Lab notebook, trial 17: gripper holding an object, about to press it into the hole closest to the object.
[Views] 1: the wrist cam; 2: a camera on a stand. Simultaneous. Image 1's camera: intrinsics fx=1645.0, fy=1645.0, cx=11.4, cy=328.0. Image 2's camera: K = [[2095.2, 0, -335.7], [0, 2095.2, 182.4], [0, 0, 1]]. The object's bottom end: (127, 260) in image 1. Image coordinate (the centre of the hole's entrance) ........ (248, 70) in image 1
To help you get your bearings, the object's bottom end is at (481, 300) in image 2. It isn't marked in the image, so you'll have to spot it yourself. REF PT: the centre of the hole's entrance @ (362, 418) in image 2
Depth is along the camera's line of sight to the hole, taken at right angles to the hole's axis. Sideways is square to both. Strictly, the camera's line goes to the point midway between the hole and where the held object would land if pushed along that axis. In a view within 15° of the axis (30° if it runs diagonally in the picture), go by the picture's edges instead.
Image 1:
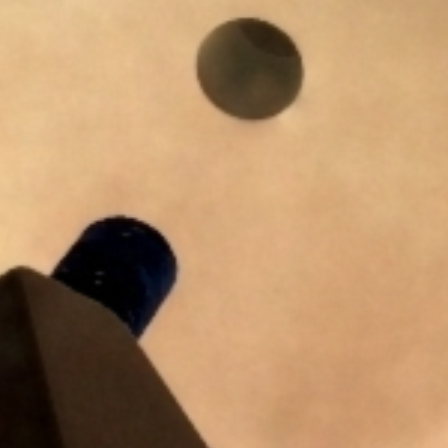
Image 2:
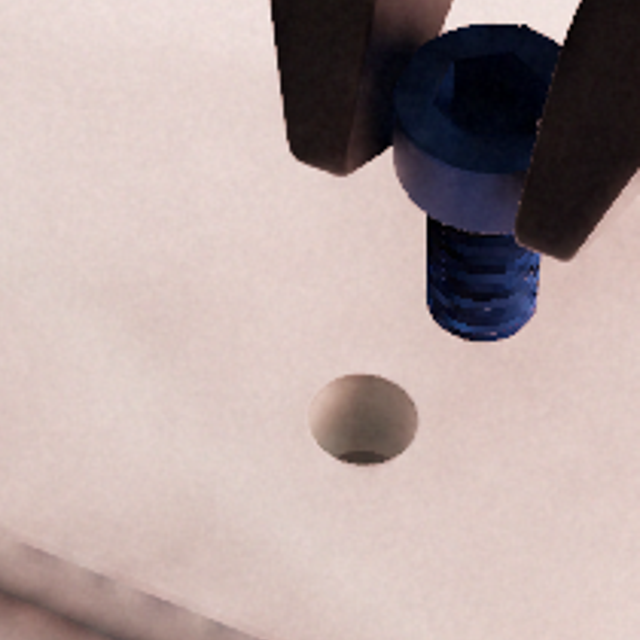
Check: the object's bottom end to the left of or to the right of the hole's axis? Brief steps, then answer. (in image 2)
Leading end at (481, 300), hole at (362, 418)
Gap along the axis ≈ 20.7 mm
Pushed straight in, it lands at (471, 430)
Its miss has a component of 110.0 px to the right
Scale that way ≈ 12.24 px/mm
Offset = 110.0 / 12.24 = 9.0 mm
=> Right

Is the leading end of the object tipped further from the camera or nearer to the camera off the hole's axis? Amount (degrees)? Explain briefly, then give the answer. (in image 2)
If it were straight, the object would be seen about 33° from end-on
It's seen about 30° from end-on
Its back end leans 33 - 30 = 3° nearer to the camera, so its leading end points further from the camera
=> Further, 3°

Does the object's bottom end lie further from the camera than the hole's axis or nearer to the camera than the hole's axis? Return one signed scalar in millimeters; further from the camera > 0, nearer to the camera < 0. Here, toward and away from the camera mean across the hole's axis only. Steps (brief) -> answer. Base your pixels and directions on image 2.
Image 2: leading end at (481, 300), hole at (362, 418)
Image 1: leading end at (127, 260), hole at (248, 70)
Let g be the gap along the axis, d the offset away from image 2's camera, and s the offset to the right in image 2
s ≈ 9.0 mm
In image 2 it looks 9.4 mm out along the axis: 0.5 g + 0.87 d - 0.04 s = 9.4
In image 1 it looks -0.7 mm across the axis (right is positive): 1.0 d - 0.02 s = -0.7
Solving: g = 20.4 mm, d = -0.5 mm
=> -0.5

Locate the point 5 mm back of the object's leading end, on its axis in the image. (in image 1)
(105, 290)

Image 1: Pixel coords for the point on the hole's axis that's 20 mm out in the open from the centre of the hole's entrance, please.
(188, 174)

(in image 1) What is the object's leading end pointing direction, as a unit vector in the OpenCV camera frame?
[0.38, -0.48, 0.79]

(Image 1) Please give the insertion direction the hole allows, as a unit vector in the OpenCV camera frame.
[0.34, -0.51, 0.79]

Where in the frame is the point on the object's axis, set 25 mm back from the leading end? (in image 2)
(493, 120)

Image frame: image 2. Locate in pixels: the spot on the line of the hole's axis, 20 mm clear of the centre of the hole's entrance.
(360, 294)

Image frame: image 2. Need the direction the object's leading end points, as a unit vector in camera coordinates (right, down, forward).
[0.27, 0.54, 0.79]

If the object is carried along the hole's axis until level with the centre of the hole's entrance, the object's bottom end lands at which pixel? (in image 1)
(194, 147)

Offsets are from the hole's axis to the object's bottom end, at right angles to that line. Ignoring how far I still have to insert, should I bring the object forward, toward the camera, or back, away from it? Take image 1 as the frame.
I should bring it forward.

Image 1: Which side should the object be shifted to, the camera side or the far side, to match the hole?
The camera side, 9.0 mm.
